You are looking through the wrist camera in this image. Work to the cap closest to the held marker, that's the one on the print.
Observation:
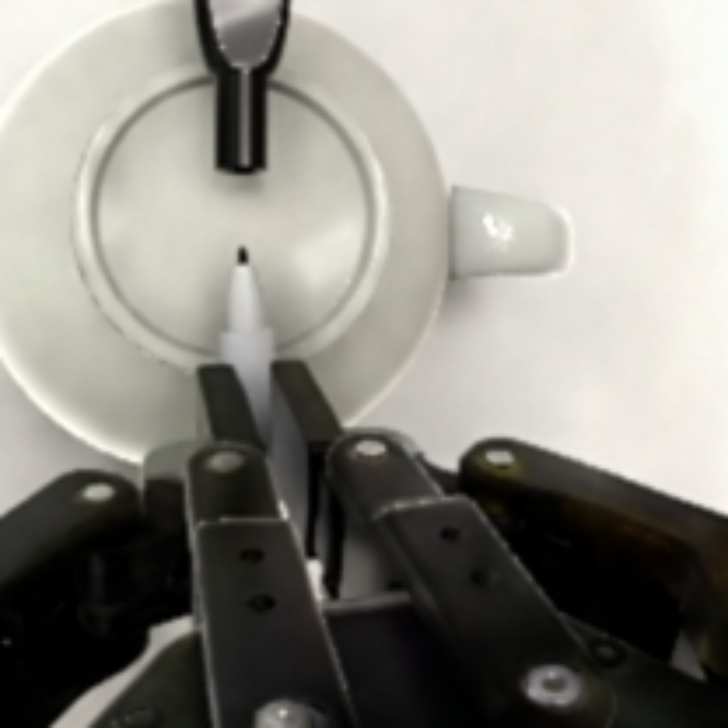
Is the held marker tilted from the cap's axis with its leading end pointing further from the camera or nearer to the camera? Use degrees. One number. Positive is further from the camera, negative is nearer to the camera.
-4

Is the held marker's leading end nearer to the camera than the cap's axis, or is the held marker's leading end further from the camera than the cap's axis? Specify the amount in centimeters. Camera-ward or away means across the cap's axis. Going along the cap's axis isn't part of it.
Unclear from this view: probably between 0.70 cm nearer and 1.30 cm further. I'd look again from closer, or from another side.
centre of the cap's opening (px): (241, 171)
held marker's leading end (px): (241, 243)
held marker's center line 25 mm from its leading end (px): (248, 377)
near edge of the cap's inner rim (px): (241, 168)
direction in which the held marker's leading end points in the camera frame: [-0.06, -0.99, -0.14]
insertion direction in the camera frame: [0.01, -1.00, -0.09]
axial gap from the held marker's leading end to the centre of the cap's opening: 1.39 cm
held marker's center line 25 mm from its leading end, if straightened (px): (240, 379)
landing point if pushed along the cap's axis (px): (242, 169)
